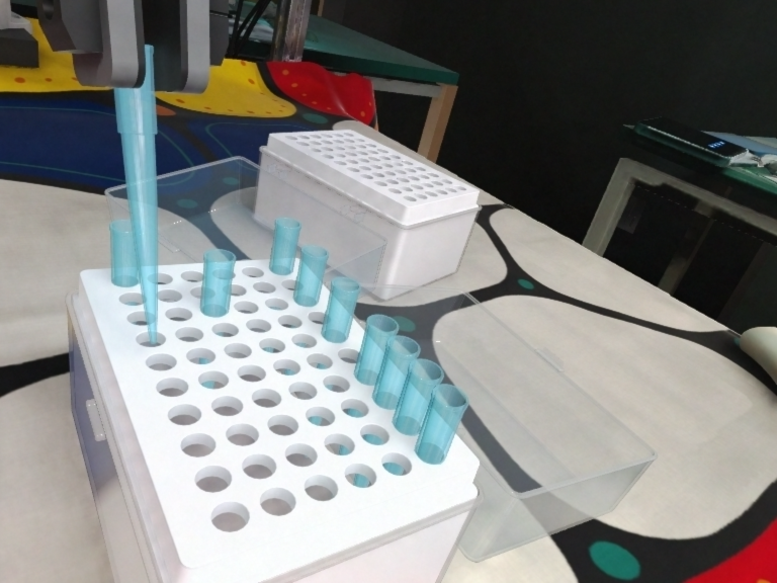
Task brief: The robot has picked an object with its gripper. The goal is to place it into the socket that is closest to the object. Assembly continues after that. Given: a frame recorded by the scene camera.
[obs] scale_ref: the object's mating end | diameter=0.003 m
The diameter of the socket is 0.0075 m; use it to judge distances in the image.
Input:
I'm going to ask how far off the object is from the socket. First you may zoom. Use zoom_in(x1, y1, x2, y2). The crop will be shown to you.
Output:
zoom_in(70, 250, 260, 440)
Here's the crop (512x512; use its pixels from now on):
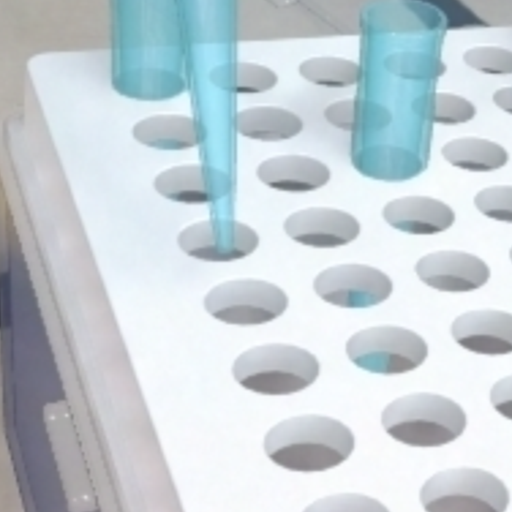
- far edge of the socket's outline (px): (247, 276)
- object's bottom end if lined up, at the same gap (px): (250, 243)
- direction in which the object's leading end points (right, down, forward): [-0.05, 0.96, 0.29]
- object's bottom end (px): (225, 249)
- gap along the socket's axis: 7 mm
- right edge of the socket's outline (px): (286, 300)
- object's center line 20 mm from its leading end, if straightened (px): (237, 68)
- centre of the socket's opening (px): (246, 299)

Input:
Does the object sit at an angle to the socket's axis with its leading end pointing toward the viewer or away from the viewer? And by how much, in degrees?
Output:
toward, 15°

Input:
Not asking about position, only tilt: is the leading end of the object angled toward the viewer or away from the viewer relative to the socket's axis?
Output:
toward

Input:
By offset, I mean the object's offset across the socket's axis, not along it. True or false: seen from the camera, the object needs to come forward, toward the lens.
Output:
False

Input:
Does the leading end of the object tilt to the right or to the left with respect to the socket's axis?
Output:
right

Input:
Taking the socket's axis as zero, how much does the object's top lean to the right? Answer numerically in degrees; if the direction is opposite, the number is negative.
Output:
-7
